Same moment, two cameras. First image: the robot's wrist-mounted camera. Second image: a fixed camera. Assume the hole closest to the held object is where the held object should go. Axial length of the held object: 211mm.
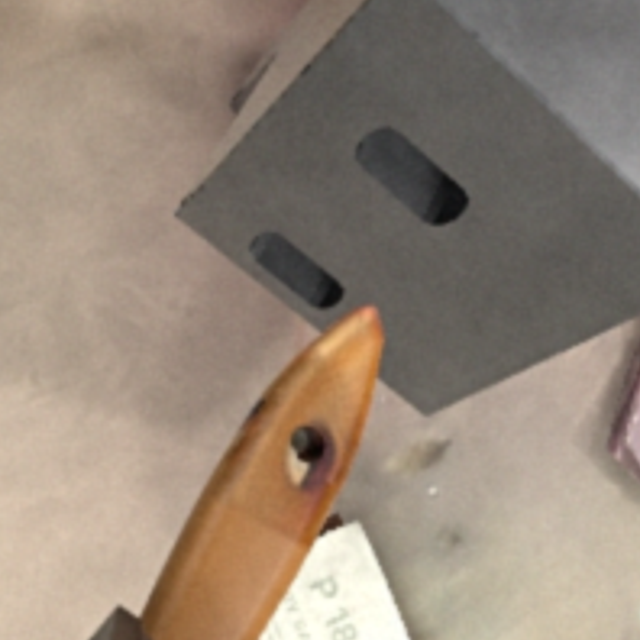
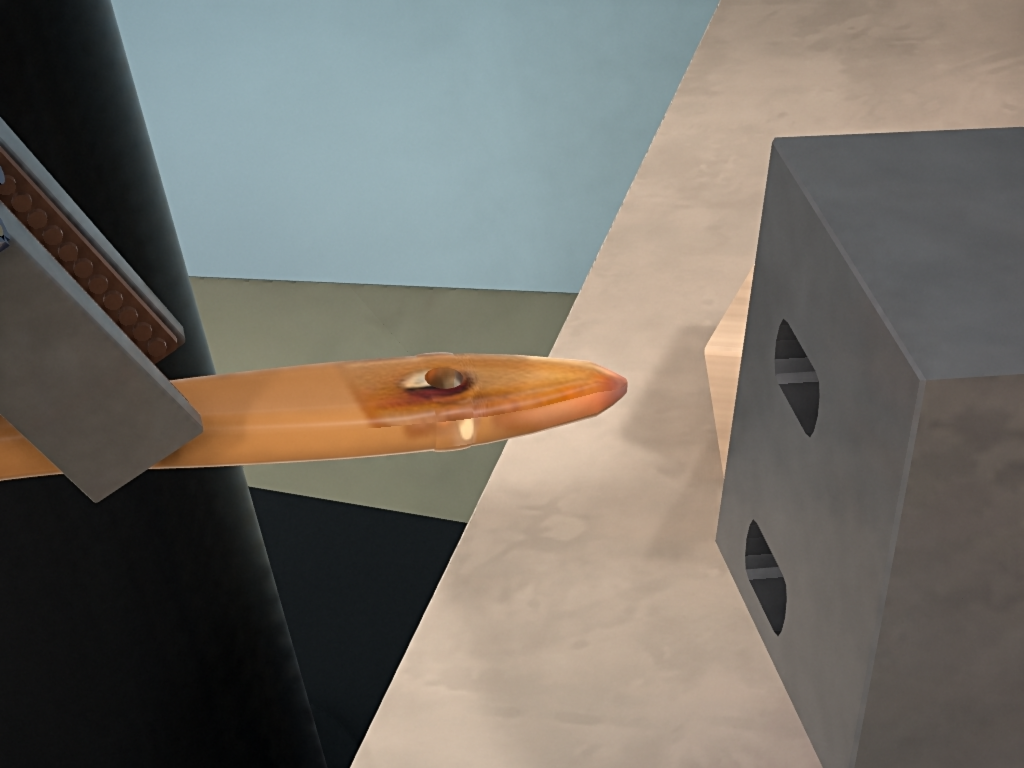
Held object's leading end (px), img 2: (626, 385)
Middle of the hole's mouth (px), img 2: (796, 377)
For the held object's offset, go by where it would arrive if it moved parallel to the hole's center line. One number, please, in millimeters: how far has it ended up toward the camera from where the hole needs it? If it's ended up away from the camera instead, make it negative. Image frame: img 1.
+1.9 mm
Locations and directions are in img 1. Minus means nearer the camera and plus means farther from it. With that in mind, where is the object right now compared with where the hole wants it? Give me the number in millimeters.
-1.9 mm
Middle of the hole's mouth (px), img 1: (411, 178)
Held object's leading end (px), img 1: (370, 309)
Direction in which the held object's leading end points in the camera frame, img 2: [0.97, -0.08, 0.21]
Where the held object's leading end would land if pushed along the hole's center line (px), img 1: (437, 183)
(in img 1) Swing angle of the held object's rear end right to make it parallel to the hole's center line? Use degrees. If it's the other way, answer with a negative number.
0.7
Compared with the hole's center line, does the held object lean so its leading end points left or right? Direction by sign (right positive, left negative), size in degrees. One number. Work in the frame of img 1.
0.7
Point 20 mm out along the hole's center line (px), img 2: (687, 384)
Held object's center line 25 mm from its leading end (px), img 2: (483, 397)
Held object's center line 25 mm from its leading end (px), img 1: (311, 418)
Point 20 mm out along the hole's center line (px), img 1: (371, 253)
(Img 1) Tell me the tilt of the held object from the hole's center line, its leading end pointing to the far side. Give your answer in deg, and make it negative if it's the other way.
-1.4
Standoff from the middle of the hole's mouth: 32.4 mm
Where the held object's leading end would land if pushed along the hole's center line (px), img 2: (805, 374)
